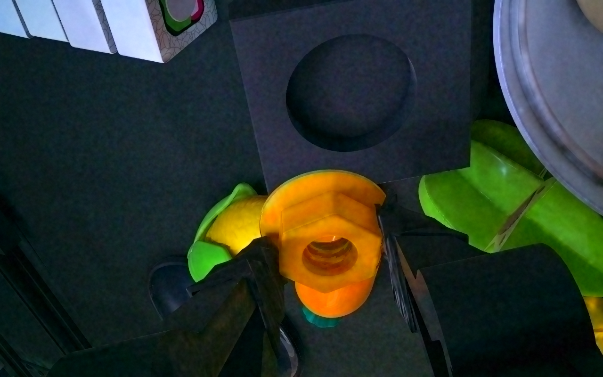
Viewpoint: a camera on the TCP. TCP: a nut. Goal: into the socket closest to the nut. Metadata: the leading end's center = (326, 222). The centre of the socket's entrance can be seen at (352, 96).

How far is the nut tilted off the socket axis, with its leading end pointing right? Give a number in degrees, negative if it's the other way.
4
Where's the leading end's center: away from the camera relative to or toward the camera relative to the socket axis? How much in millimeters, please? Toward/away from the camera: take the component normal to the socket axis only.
18 mm away
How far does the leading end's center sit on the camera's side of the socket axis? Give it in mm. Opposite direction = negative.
-18
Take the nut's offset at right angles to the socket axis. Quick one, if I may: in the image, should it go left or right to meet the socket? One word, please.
right
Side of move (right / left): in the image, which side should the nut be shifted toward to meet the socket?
Right
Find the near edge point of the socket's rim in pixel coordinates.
(337, 36)
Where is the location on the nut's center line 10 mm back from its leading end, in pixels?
(329, 249)
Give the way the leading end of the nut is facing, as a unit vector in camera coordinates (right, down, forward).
[-0.05, -0.63, 0.78]
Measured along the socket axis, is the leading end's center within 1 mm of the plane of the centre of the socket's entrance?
no
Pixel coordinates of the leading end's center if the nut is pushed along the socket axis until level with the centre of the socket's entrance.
(312, 162)
